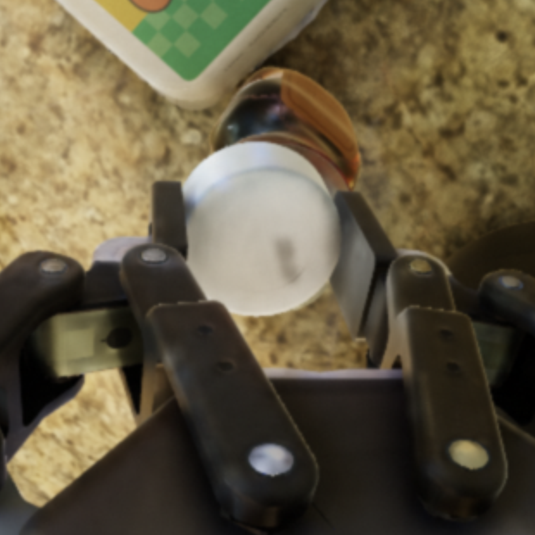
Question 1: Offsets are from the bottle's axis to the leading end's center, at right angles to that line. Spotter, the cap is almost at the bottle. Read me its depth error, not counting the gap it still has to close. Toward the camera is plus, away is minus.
+23.0 mm

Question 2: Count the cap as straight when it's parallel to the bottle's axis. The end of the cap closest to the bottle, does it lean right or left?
It leans left.

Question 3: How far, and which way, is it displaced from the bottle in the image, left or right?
7.6 mm left

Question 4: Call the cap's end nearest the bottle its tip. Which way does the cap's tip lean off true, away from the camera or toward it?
Away

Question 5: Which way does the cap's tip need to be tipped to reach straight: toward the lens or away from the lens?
Toward the lens, by 7°.

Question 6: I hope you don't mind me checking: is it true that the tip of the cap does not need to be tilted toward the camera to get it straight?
No
